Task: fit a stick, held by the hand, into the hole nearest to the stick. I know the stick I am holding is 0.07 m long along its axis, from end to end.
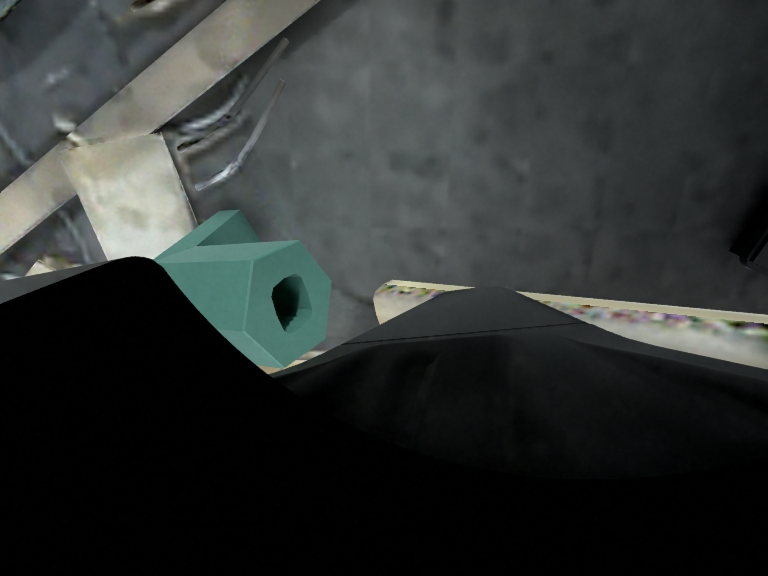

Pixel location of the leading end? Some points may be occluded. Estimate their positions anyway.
(384, 304)
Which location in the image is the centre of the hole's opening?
(292, 303)
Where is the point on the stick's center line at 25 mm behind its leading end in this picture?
(480, 318)
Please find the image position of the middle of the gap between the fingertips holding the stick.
(487, 331)
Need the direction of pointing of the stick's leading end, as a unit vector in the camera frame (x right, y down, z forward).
[-0.73, -0.08, 0.68]
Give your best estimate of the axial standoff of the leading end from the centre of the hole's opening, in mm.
21.3
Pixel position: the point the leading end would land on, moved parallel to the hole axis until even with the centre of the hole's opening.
(314, 302)
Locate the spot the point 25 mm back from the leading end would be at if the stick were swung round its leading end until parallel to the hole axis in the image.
(489, 308)
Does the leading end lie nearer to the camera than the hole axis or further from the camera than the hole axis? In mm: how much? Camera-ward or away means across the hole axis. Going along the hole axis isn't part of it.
7.8 mm further
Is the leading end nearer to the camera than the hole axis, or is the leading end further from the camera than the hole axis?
further
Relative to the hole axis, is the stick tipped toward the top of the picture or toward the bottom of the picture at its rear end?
down
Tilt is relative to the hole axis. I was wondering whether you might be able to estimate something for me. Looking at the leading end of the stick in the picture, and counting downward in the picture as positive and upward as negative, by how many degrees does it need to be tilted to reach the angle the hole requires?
+4°
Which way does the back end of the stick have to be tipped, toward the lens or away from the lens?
Away from the lens
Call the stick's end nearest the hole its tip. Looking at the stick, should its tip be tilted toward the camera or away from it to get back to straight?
toward
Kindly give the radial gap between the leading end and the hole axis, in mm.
7.8
